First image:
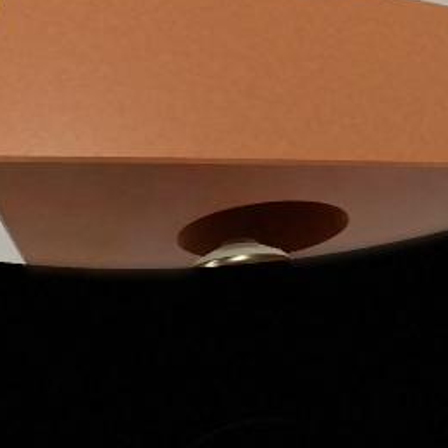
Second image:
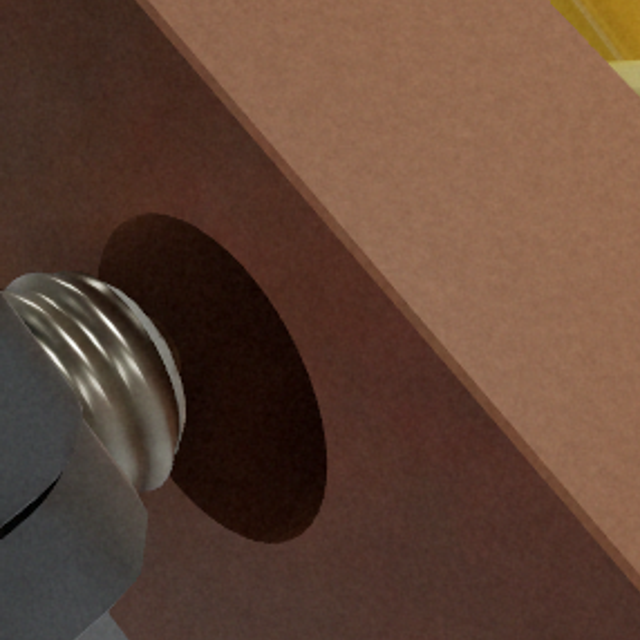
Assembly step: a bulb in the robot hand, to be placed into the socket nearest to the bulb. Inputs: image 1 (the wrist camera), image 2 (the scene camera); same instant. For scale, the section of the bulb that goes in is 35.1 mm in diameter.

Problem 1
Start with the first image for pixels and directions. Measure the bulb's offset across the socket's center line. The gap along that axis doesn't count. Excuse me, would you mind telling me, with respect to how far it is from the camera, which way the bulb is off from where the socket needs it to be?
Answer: Too near the camera

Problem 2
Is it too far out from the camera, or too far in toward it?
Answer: Too far in toward the camera, 1.8 mm.

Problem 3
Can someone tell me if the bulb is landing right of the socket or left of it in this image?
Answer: It's landing left of it.

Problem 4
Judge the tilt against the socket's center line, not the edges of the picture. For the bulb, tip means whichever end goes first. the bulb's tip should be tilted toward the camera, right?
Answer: no

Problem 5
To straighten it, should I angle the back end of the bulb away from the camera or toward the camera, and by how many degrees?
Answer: Toward the camera, 3 degrees
